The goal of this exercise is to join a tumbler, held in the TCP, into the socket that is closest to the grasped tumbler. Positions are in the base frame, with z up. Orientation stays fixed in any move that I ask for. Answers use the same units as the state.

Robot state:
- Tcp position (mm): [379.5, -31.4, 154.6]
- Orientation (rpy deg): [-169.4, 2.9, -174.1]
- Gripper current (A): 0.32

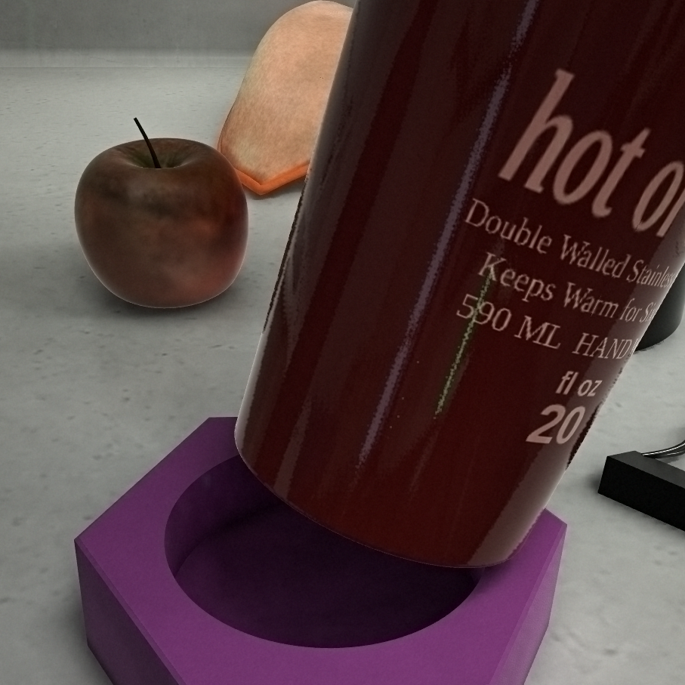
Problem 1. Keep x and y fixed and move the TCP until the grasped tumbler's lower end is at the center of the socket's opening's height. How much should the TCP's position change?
[0.0, 0.0, -13.5]

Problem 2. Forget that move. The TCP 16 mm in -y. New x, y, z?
[379.5, -47.4, 154.6]
